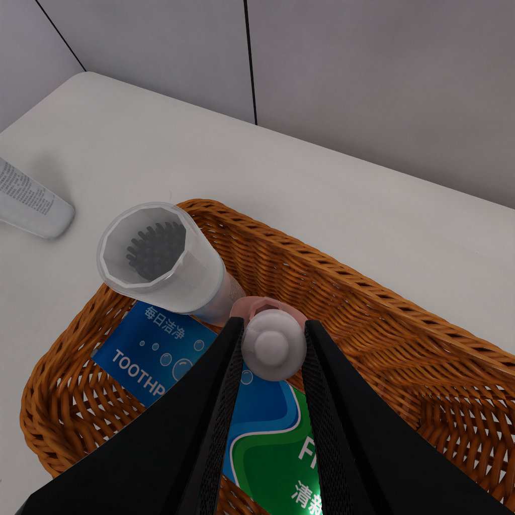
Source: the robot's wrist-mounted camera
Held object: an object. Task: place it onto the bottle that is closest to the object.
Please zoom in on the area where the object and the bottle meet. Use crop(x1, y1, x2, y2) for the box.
crop(190, 280, 350, 440)
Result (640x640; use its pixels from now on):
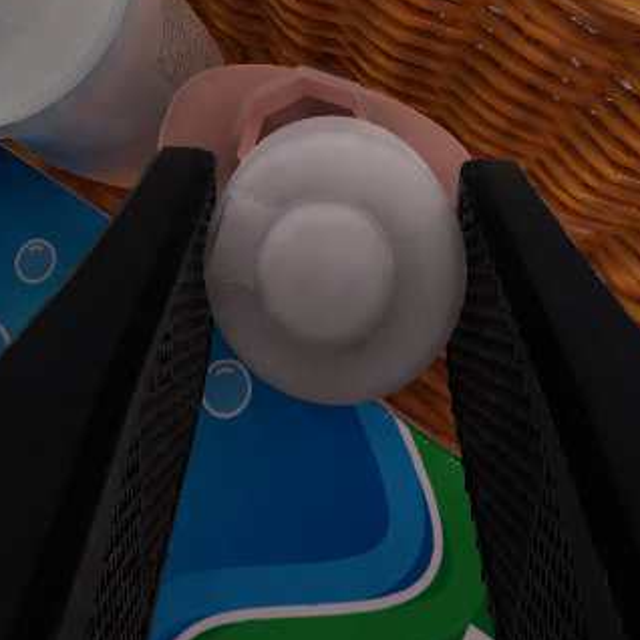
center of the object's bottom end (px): [333, 230]
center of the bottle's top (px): [308, 148]
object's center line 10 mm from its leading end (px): [333, 254]
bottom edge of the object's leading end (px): [336, 351]
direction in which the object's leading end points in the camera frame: [0.07, 0.13, 0.99]
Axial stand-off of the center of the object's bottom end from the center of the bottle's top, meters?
Can't tell exactly when looking along the axis: probably 0.0040 to 0.0160 m. A side view would settle it.
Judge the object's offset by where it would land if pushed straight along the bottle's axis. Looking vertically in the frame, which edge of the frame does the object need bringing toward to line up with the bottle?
The top edge
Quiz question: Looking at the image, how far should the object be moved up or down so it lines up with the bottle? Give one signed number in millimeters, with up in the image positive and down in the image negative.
+9.5 mm
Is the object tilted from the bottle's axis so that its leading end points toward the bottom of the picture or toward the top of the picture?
up
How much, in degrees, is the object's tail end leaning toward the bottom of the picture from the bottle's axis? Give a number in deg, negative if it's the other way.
14.2
